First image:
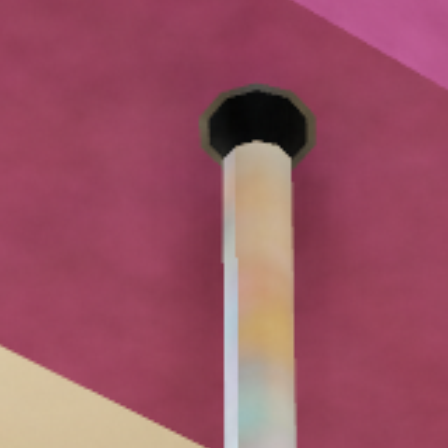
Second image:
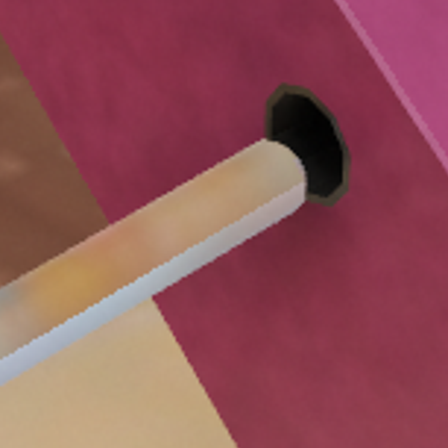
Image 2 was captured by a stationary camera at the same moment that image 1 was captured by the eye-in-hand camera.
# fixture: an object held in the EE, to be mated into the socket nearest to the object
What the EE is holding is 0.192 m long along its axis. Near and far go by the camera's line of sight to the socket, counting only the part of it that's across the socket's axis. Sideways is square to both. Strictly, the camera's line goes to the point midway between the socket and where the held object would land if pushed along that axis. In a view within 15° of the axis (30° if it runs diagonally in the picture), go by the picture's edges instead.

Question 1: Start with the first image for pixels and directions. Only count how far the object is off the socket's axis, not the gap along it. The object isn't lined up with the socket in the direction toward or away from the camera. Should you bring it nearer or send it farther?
Nearer
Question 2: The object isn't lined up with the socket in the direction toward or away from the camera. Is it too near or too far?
Too far
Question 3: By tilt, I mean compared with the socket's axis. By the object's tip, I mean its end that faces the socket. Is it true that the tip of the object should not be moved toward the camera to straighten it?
Yes
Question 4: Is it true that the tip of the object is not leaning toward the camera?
No
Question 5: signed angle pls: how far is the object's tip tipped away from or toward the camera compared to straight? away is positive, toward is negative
-6°
